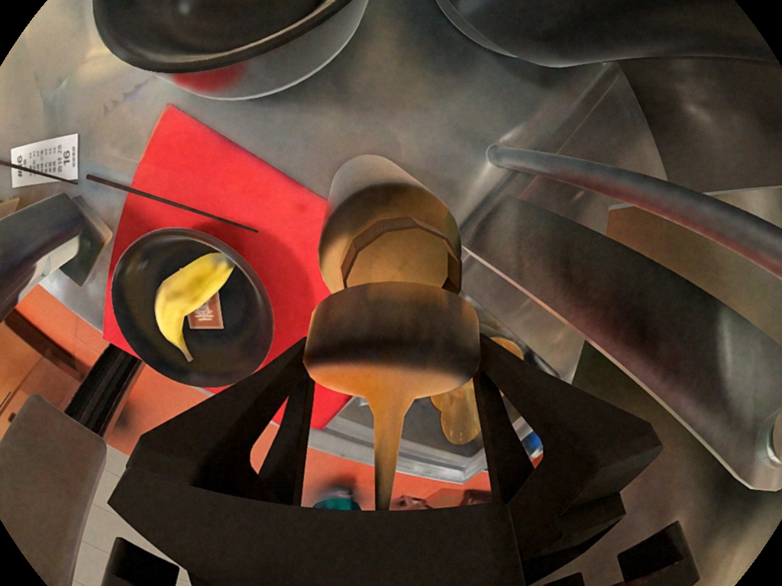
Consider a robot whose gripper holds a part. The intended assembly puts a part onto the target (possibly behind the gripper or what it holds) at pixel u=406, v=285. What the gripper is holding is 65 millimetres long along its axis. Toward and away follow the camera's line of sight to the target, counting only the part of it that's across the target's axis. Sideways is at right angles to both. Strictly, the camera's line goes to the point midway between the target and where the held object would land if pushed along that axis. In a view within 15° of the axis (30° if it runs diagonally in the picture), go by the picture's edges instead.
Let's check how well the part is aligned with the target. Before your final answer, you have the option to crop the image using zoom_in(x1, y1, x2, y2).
zoom_in(190, 136, 640, 586)
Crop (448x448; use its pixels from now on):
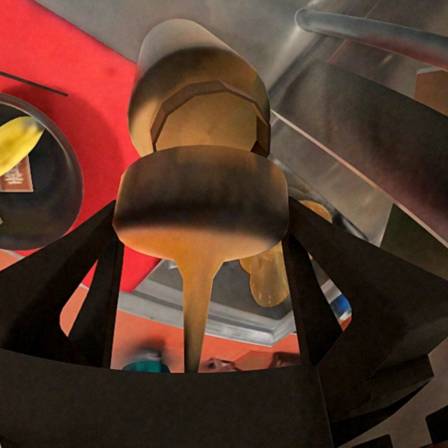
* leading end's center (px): (203, 194)
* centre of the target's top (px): (215, 148)
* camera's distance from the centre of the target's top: 13.8 cm
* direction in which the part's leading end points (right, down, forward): [0.00, -0.83, 0.56]
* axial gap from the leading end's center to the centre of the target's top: 27.6 mm
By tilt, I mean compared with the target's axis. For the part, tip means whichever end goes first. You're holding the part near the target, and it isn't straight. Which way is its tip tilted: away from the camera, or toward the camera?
toward
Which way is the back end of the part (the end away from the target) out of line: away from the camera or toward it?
Away from the camera
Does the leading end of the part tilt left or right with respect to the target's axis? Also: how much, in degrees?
20 degrees right
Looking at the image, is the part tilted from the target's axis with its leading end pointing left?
no
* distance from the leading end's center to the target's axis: 11.9 mm
